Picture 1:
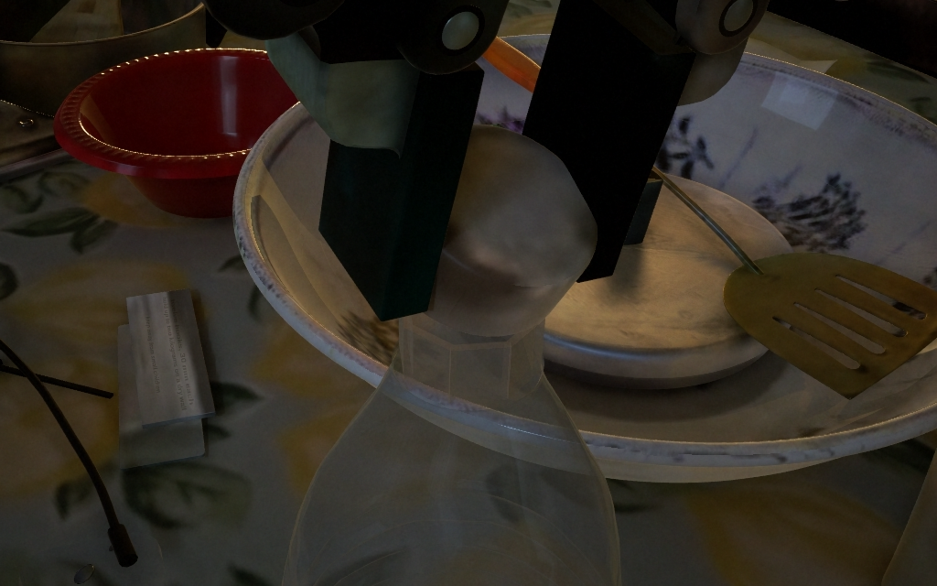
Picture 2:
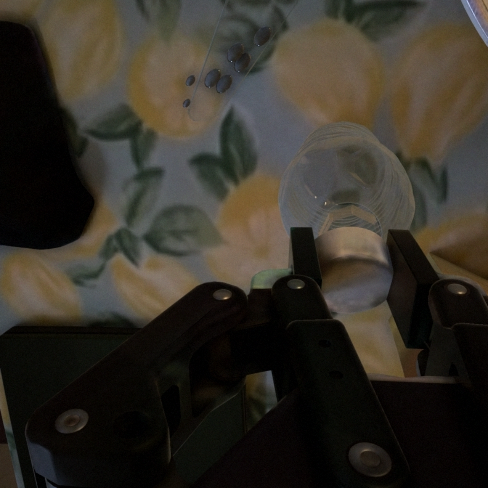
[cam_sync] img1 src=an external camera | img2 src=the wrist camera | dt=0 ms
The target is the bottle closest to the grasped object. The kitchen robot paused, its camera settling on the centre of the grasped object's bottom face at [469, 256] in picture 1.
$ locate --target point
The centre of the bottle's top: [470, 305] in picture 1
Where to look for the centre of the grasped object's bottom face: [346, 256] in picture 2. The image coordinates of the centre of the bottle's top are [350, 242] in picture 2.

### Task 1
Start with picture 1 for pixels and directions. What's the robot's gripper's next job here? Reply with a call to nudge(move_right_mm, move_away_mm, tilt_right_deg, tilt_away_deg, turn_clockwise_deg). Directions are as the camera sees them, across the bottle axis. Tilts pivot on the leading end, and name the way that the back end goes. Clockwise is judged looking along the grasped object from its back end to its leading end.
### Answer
nudge(0.4, 2.6, -19, 19, 0)
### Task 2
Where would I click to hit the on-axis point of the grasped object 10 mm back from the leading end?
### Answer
[494, 216]
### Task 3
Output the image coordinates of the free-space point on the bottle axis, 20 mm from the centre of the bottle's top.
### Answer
[474, 192]
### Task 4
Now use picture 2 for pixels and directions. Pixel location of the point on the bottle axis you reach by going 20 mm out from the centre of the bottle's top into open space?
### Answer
[353, 259]
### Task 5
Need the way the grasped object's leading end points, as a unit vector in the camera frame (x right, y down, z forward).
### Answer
[0.05, -0.68, 0.74]
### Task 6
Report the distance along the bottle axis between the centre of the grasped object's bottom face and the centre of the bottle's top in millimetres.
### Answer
10.7 mm
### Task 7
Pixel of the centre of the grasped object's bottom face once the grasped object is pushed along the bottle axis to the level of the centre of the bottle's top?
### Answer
[345, 247]
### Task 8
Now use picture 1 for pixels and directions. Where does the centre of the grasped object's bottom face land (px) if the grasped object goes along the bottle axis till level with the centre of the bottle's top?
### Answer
[467, 315]
